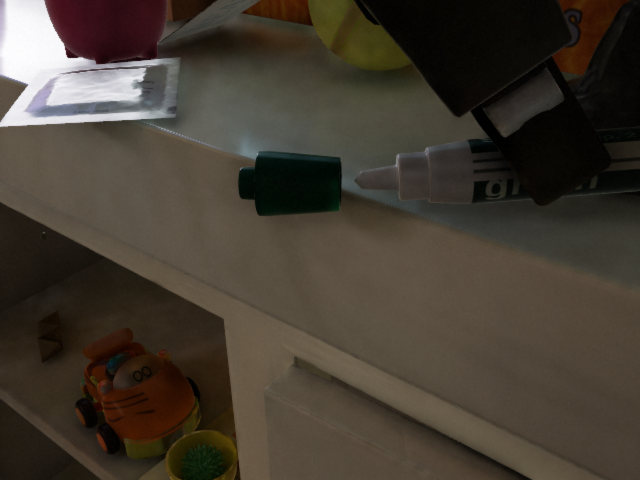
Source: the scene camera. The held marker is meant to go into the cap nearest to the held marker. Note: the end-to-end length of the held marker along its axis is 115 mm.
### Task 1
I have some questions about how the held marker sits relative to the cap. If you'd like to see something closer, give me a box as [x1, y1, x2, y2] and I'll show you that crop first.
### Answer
[330, 110, 510, 290]
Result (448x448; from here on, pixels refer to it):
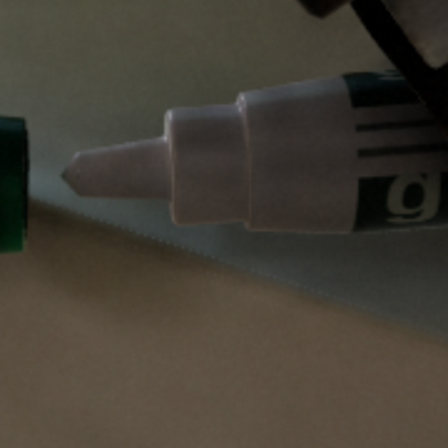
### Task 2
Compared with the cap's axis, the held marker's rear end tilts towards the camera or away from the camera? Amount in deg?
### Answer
Away, 2°
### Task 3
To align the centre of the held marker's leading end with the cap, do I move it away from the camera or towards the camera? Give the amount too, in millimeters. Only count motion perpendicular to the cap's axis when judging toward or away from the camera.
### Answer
Unclear from this view: somewhere between 9.0 mm towards and 16.0 mm away. I'd look again from closer, or from another side.
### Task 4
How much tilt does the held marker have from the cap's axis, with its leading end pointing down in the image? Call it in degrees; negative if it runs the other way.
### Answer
+5
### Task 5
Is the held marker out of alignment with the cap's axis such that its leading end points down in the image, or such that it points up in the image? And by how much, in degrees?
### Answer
Down, 5°
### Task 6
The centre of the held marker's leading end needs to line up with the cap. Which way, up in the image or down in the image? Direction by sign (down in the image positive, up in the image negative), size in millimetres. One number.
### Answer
+1.1
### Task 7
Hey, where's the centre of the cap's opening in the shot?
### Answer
(25, 185)
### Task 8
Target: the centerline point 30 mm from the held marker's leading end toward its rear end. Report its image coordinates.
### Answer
(333, 155)
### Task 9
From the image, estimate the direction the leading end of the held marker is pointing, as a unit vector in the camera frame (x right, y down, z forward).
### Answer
[-1.00, 0.07, 0.05]
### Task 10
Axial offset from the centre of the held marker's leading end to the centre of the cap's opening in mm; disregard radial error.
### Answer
3.9 mm
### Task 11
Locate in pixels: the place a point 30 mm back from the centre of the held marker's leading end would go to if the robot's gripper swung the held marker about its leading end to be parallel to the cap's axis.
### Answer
(335, 180)
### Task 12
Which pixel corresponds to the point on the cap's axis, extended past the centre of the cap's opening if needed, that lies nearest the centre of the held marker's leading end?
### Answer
(60, 185)
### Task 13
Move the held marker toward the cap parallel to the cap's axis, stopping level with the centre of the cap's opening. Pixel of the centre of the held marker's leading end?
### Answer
(24, 175)
